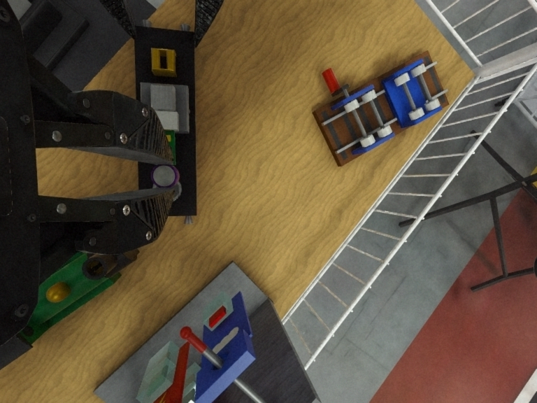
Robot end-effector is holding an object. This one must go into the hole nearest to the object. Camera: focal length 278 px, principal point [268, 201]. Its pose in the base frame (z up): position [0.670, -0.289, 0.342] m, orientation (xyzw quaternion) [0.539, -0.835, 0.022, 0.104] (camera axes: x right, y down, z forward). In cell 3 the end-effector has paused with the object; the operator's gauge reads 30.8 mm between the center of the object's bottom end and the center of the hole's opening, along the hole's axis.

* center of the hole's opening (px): [166, 189]
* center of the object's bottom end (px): [167, 176]
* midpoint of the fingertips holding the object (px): [167, 175]
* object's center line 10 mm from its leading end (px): [164, 175]
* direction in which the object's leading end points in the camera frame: [-0.16, -0.08, 0.98]
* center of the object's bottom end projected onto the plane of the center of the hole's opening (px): [172, 176]

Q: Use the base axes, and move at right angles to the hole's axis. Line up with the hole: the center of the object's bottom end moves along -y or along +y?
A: +y

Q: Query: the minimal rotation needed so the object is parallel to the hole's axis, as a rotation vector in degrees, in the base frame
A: [2, -1, 0]

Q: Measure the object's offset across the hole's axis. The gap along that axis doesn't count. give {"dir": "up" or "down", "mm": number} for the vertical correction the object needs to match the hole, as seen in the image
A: {"dir": "down", "mm": 10.6}

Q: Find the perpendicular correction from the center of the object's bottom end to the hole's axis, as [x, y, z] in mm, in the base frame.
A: [-7.6, 8.9, 0.0]

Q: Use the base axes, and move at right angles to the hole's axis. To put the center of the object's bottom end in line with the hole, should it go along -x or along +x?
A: -x
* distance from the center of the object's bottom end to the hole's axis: 11.7 mm
